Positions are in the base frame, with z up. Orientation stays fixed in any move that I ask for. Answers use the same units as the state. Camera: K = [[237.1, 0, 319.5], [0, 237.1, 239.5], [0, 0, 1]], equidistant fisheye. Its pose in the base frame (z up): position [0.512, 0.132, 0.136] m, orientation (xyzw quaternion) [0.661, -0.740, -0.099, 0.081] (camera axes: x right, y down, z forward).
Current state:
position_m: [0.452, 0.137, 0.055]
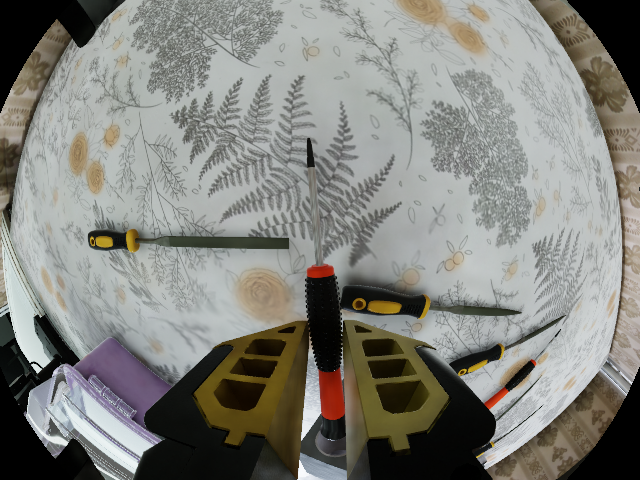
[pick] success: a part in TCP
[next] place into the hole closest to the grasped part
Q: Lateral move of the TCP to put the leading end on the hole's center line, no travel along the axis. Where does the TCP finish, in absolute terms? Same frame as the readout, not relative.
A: [0.452, 0.137, 0.057]
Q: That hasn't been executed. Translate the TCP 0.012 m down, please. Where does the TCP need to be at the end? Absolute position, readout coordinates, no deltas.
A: [0.452, 0.137, 0.043]
